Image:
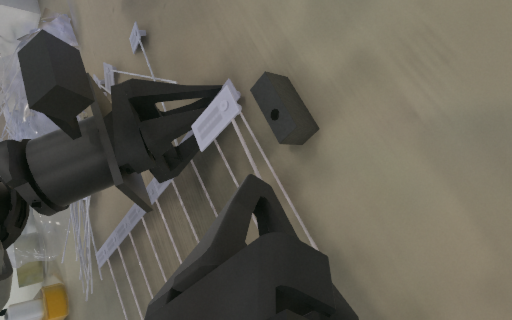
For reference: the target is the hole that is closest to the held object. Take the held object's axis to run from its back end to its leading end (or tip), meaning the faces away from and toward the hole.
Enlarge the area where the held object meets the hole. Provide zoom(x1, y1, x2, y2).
zoom(190, 70, 290, 170)
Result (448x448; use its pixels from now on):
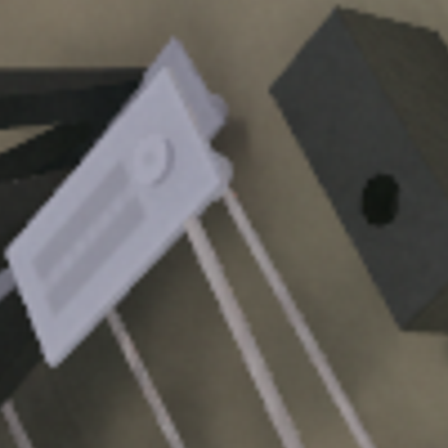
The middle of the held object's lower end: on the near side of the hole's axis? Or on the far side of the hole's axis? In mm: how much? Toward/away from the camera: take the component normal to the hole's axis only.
0 mm
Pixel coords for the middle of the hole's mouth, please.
(380, 200)
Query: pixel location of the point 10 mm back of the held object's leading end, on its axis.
(160, 161)
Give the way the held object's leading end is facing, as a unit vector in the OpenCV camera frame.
[0.67, 0.09, 0.73]
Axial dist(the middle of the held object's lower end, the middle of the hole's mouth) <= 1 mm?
No
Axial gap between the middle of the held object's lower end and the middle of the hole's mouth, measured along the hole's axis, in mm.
33 mm
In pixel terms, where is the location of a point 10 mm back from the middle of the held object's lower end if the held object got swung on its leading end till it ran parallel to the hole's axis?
(158, 169)
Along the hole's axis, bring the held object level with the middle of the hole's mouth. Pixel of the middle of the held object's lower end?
(381, 198)
